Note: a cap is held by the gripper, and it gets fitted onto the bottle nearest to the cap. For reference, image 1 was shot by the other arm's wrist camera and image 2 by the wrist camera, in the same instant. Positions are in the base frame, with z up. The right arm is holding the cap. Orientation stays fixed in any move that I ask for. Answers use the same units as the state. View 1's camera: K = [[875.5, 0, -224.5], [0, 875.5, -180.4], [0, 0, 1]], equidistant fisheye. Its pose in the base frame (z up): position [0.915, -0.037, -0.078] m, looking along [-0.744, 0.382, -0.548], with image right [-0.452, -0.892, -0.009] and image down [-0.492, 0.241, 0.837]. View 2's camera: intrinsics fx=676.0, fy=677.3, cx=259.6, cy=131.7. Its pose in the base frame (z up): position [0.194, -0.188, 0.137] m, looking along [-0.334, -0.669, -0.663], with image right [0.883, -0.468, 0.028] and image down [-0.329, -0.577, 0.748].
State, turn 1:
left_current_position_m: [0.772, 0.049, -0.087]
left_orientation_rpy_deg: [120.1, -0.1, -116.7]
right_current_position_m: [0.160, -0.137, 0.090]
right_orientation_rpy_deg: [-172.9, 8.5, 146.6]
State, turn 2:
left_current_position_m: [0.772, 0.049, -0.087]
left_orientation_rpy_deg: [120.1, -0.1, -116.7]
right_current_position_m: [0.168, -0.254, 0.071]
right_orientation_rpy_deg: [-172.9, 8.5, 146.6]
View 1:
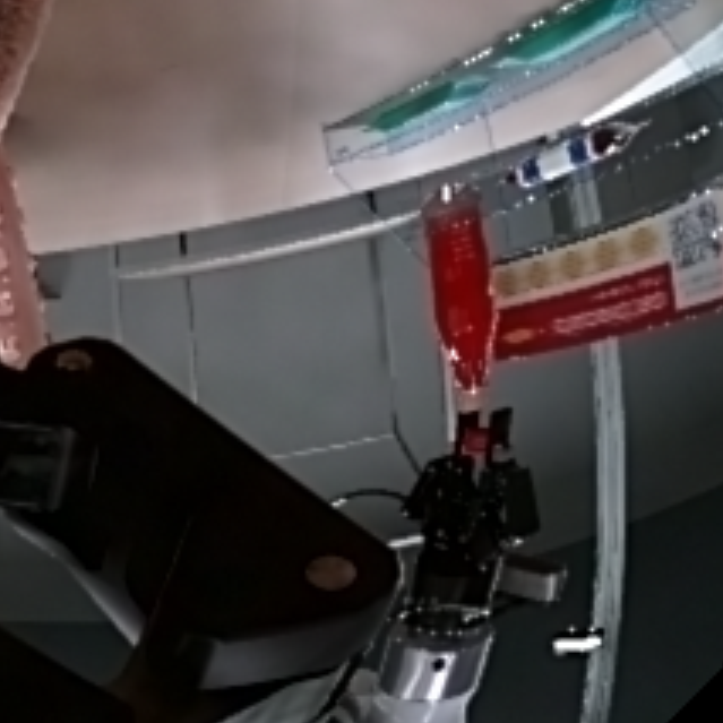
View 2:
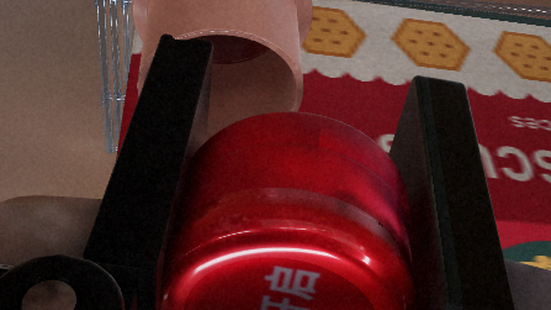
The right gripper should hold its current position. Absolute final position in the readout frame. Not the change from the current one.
[0.168, -0.254, 0.071]
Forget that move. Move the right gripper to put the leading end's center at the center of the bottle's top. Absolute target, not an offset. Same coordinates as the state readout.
[0.160, -0.249, 0.052]
